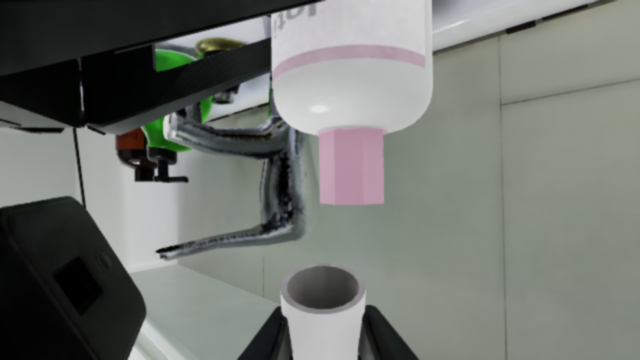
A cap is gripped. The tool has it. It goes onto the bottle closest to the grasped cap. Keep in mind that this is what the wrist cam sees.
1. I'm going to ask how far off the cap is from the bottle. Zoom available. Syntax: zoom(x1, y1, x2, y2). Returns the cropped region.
zoom(220, 130, 450, 360)
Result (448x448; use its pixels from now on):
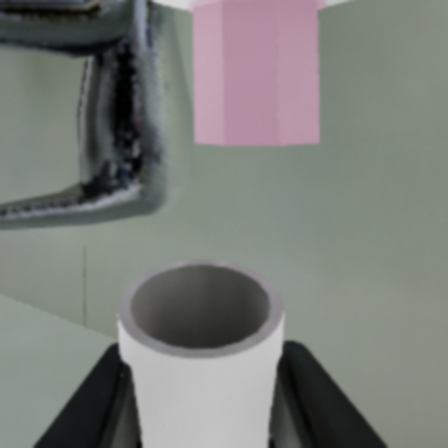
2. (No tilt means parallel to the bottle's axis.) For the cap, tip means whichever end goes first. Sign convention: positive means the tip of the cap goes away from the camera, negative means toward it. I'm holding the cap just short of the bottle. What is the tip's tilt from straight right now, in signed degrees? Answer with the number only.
-17
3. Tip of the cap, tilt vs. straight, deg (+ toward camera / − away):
17°
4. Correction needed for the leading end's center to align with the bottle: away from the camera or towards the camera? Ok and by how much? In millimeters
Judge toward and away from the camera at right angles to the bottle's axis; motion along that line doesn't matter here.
Can't tell exactly from this view: somewhere between 1.0 mm towards and 14.0 mm away. A closer look or another angle would help.
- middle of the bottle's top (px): [258, 141]
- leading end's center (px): [200, 302]
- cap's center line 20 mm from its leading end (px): [202, 416]
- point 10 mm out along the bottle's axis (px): [259, 211]
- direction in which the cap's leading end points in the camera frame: [-0.01, -0.96, -0.28]
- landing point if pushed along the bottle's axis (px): [197, 142]
